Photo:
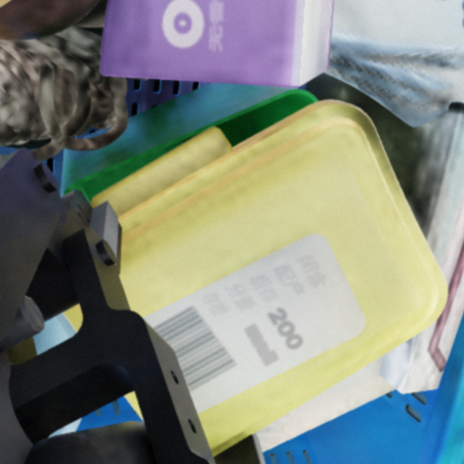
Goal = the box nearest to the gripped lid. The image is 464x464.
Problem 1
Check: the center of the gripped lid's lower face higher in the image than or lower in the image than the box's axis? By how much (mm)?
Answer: 1 mm higher
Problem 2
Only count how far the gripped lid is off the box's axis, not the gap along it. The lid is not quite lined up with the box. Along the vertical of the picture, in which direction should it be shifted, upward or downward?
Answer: Downward
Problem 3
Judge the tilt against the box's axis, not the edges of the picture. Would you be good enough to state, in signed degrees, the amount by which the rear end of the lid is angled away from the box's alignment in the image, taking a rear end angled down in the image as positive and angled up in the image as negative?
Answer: -4°
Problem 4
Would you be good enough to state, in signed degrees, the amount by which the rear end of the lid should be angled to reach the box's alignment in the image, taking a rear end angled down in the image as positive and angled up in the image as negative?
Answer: +4°
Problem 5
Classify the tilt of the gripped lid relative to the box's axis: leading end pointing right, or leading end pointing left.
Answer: right
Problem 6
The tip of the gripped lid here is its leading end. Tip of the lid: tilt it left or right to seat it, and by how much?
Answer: Left by 3°
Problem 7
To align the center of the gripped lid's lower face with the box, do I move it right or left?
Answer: right
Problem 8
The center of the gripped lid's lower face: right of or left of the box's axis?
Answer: left
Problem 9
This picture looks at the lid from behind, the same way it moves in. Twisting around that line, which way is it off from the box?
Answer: Counterclockwise.
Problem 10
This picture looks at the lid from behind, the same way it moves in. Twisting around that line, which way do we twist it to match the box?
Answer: Clockwise.
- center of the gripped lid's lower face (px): x=254, y=275
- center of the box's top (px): x=223, y=233
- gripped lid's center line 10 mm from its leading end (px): x=264, y=288
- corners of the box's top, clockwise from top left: x=46, y=193, x=314, y=77, x=368, y=266, x=141, y=373
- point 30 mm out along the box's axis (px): x=251, y=269
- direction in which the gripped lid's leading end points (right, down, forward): [-0.25, -0.34, 0.91]
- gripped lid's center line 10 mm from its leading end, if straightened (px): x=266, y=290
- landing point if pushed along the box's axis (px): x=220, y=230
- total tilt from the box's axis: 4 degrees
